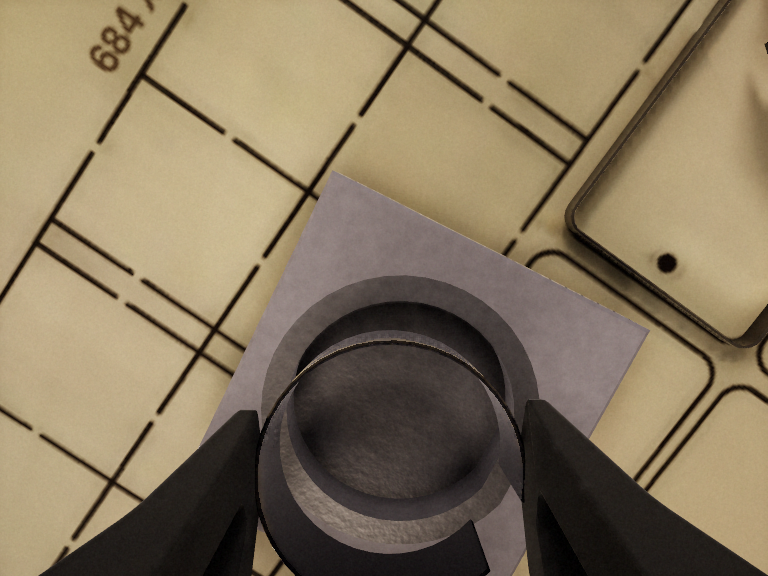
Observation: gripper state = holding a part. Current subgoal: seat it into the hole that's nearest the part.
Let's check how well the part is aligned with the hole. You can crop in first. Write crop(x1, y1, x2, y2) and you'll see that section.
crop(110, 116, 570, 576)
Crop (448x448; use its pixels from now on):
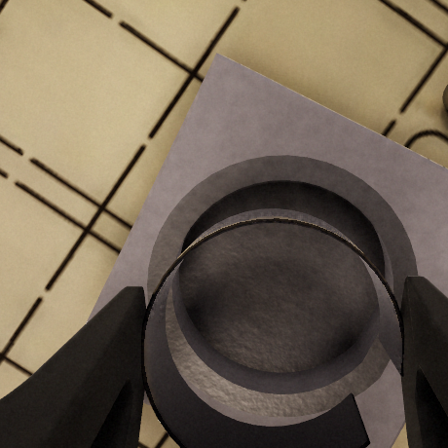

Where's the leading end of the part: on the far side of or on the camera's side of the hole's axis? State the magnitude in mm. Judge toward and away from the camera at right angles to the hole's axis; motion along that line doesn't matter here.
2.7 mm to the far side

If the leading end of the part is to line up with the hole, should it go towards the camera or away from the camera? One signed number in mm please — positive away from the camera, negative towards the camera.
-2.7

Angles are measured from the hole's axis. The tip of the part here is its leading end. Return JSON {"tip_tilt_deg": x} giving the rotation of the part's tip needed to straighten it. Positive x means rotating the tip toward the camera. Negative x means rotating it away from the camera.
{"tip_tilt_deg": 7}
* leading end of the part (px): (272, 319)
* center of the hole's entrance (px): (282, 289)
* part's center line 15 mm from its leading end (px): (272, 339)
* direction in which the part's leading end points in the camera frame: [0.00, -0.01, 1.00]
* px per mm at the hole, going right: 4.8
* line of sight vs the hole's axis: 18°
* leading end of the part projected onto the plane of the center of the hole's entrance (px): (272, 302)
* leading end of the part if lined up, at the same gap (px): (283, 305)
